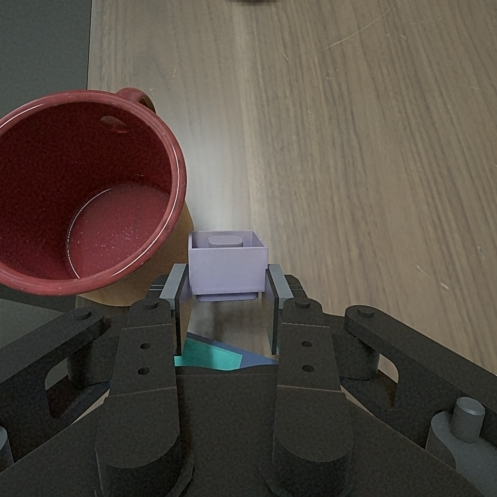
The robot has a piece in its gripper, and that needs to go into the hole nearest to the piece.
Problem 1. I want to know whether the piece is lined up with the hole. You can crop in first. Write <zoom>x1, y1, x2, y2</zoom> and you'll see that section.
<zoom>30, 200, 310, 480</zoom>
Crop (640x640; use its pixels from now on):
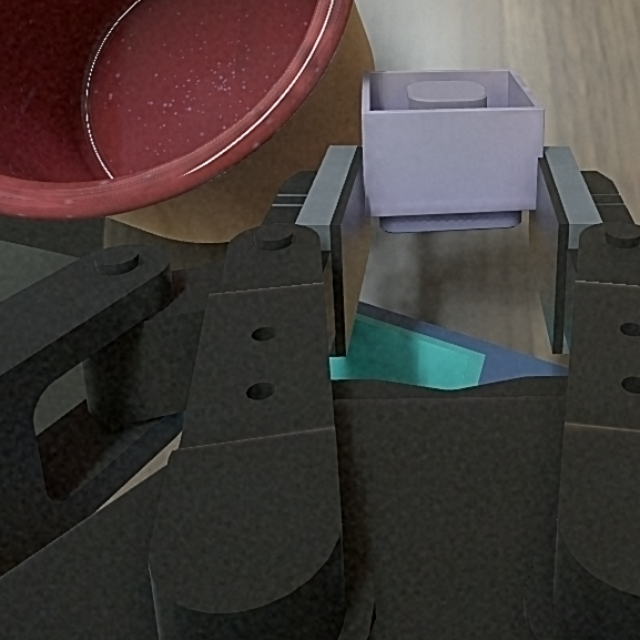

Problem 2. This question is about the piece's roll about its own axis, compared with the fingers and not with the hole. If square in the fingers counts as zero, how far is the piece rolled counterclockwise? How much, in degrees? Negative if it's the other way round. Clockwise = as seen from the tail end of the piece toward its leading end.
+6

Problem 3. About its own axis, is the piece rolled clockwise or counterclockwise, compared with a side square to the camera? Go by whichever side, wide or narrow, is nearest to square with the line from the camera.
counterclockwise
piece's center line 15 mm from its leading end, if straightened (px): (467, 132)

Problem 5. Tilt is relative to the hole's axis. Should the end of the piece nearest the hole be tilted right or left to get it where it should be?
left
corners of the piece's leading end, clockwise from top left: (378, 182), (501, 178), (524, 228), (379, 235)
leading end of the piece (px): (446, 204)
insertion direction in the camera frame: [-0.28, 0.95, 0.11]
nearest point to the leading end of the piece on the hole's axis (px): (421, 211)
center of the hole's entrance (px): (377, 363)

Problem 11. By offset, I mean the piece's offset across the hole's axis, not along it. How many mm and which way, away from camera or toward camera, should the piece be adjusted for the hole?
10.3 mm toward the camera.

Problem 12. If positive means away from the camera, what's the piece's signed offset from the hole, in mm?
+10.3 mm
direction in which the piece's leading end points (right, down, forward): [-0.02, 0.96, 0.27]

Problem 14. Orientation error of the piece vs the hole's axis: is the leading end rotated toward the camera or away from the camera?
away

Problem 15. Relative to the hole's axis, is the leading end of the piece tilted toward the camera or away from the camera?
away

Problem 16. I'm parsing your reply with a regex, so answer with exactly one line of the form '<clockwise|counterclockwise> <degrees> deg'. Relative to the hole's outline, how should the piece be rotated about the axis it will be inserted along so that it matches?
clockwise 16 deg

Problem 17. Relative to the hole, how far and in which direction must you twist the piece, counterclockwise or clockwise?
Twist it 16° clockwise.
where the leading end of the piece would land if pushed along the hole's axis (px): (404, 347)
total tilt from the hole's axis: 18°
